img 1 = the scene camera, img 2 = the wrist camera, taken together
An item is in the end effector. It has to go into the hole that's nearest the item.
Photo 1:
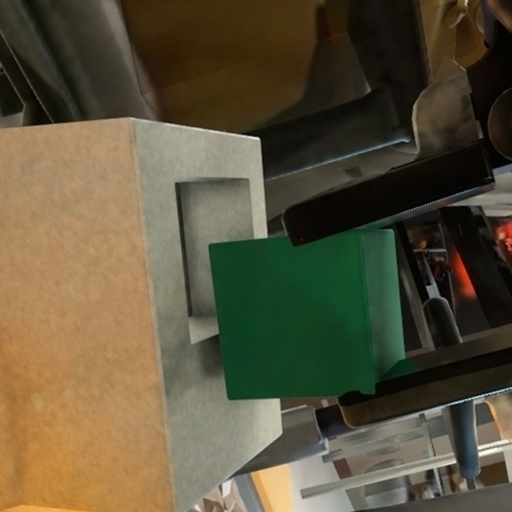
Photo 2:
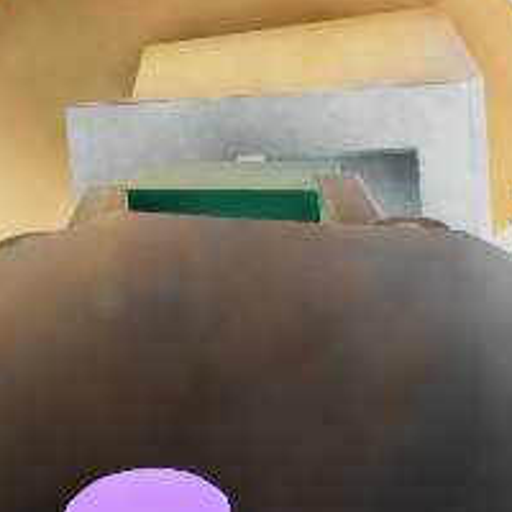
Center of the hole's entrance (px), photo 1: (222, 255)
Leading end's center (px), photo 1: (247, 314)
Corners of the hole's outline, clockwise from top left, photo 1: (173, 175), (249, 178), (260, 317), (190, 344)
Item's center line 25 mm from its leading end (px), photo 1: (365, 305)
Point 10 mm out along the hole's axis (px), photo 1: (267, 254)
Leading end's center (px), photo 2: (253, 246)
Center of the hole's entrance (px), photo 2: (332, 241)
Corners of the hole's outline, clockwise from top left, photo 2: (236, 156), (418, 146), (428, 326), (249, 331)
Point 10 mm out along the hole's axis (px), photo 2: (320, 251)
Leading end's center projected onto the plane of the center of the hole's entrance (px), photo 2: (260, 242)
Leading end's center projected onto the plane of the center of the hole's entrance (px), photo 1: (227, 314)
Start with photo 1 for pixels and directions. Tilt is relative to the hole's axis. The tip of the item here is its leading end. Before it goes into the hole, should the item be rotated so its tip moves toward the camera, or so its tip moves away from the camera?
It should be rotated so its tip moves away from the camera.
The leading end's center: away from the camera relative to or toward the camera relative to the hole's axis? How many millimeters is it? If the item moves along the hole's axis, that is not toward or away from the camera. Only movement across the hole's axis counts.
Away, 1.2 mm
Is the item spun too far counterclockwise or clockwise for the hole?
Clockwise
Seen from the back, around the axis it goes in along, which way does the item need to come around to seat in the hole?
Counterclockwise
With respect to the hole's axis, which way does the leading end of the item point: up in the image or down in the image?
Down
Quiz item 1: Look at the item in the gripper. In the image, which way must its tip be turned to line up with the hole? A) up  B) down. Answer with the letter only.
A
